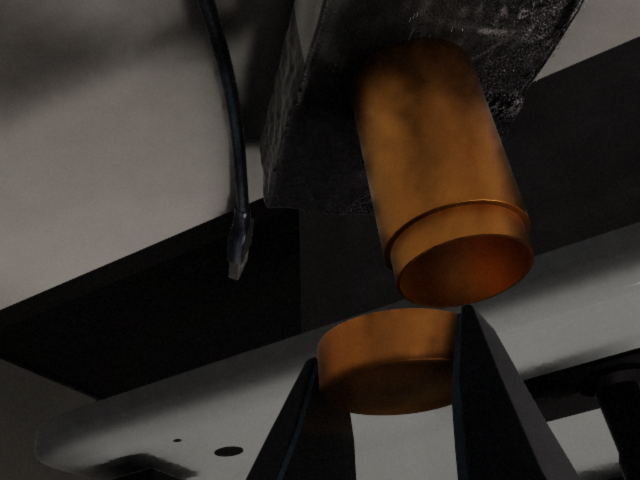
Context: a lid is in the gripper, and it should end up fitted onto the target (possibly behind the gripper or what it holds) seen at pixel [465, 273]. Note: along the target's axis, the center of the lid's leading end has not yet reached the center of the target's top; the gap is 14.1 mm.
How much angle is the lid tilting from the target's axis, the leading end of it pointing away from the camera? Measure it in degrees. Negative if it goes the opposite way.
-1.4

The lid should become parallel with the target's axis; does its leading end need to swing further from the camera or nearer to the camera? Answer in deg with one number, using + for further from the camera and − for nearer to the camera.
1.4

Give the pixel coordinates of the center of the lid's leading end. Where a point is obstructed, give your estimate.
(397, 343)

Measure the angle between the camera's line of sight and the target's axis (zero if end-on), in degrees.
61.3°

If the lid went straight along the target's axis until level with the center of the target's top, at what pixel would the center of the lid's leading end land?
(385, 285)

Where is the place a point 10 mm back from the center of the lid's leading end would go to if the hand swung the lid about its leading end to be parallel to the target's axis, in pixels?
(406, 388)

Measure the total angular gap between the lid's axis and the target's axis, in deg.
4.1°
